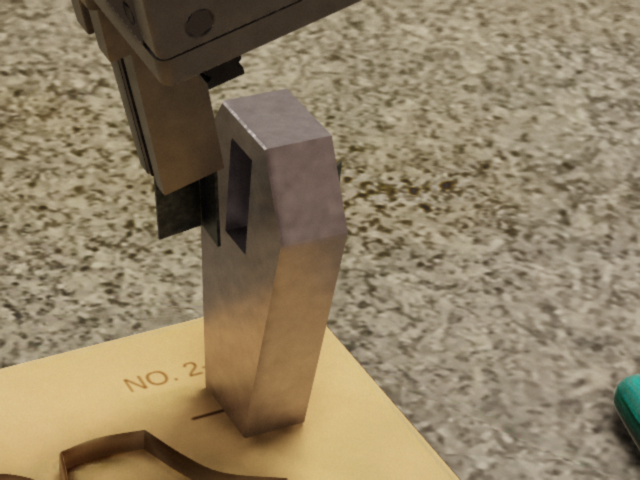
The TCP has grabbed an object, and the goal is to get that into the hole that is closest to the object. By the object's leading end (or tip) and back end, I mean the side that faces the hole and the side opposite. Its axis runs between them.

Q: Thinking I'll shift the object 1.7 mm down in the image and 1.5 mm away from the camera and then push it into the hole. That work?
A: No. Tilt the object's back end 6 degrees up in the image and 5 degrees towards the camera, pivoting on its leading end. Twist it 6 degrees counterclockwise, as seen from its back end. Then make that move, and guide it straight in.
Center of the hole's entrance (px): (238, 196)
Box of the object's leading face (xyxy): [199, 142, 220, 246]
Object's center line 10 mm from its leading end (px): (171, 208)
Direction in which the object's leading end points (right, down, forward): [0.89, -0.32, 0.34]
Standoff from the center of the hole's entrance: 7.5 mm
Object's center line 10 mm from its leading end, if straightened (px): (171, 203)
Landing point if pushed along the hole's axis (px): (239, 188)
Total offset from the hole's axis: 2.3 mm
